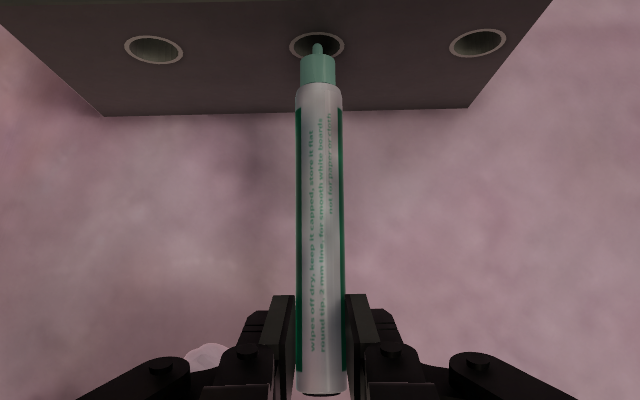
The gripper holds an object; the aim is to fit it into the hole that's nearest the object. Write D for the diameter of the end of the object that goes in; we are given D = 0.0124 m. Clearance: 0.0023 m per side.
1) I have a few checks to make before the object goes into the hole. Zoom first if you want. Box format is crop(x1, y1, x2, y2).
crop(230, 0, 380, 150)
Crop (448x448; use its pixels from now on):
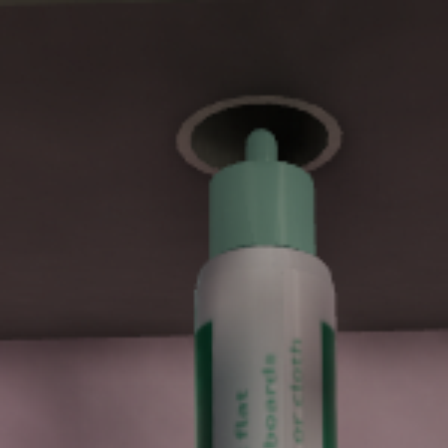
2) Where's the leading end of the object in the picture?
x=261, y=131
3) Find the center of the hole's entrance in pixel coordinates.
x=259, y=141
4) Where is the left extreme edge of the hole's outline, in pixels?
x=189, y=143
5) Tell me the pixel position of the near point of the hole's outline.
x=258, y=103
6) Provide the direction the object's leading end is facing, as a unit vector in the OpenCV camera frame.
[-0.01, -0.98, 0.22]
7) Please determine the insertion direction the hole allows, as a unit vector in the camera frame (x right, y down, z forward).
[-0.03, -0.98, 0.21]
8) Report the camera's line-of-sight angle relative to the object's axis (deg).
59.6 degrees
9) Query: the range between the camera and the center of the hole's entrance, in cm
18.6 cm
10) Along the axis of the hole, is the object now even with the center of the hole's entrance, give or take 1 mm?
Yes
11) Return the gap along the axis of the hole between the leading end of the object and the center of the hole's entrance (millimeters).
0.4 mm
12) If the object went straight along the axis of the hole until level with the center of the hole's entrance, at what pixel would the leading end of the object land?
x=261, y=127
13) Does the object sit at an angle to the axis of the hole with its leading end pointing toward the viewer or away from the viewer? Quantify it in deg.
Away, 0.3 degrees
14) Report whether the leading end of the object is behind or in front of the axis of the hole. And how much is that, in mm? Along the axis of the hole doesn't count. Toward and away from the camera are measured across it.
In front, 3.1 mm
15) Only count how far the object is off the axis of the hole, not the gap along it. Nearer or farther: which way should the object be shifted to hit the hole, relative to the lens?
Farther
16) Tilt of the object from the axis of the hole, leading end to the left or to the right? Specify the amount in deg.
Right, 1.2 degrees
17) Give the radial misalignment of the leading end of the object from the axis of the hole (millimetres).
3.1 mm
